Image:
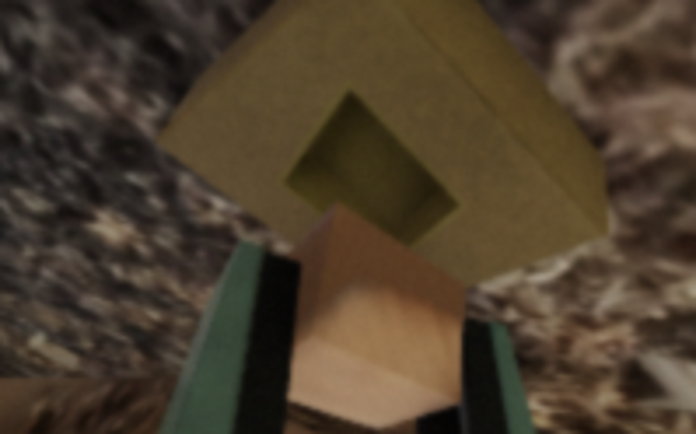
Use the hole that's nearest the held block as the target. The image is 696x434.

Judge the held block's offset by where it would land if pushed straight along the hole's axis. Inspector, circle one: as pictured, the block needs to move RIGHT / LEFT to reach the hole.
Left
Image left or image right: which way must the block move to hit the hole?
Image left
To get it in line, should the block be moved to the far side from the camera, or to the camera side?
To the far side from the camera, 4.3 mm.
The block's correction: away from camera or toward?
Away from the camera.
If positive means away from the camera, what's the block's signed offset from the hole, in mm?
-4.3 mm
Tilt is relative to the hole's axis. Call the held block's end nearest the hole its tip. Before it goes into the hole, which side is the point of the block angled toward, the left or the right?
It's angled toward the left.
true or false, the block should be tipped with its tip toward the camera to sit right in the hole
false
